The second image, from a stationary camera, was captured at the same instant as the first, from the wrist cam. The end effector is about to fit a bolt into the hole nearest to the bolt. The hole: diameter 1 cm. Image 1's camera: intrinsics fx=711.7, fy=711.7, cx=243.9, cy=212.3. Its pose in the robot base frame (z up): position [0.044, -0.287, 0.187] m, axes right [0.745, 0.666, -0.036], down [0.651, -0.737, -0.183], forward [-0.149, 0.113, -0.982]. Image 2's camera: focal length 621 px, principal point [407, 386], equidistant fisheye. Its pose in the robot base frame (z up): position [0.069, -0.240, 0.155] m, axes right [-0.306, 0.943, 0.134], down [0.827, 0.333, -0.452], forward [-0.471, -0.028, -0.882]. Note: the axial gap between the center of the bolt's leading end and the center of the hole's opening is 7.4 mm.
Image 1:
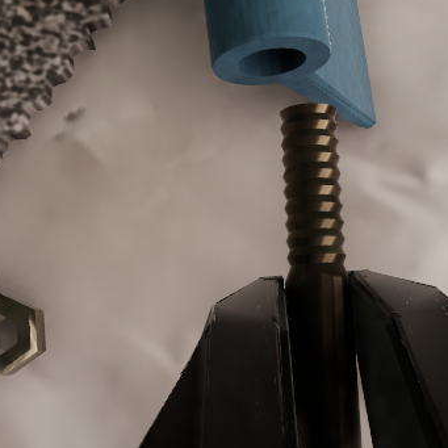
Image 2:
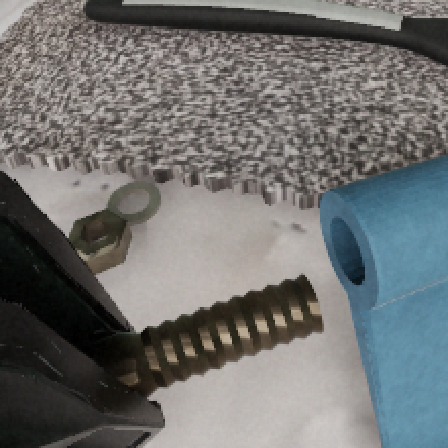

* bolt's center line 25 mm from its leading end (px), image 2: [129, 367]
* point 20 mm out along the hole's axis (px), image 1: [289, 197]
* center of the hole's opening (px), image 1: [271, 62]
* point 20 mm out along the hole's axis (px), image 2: [208, 305]
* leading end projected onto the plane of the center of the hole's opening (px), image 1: [301, 64]
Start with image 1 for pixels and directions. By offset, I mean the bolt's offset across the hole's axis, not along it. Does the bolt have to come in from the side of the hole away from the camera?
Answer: Yes
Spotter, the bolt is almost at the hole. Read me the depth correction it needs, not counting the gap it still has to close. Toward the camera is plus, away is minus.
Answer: +2.5 mm
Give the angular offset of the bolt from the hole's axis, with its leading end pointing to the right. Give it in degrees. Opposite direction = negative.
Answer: 4
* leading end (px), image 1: [307, 112]
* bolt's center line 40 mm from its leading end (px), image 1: [324, 395]
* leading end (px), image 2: [311, 303]
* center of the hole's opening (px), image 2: [346, 251]
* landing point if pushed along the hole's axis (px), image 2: [360, 283]
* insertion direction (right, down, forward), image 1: [-0.12, -0.98, 0.19]
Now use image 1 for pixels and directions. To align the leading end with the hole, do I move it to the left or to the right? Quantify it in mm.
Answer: left, 4.2 mm
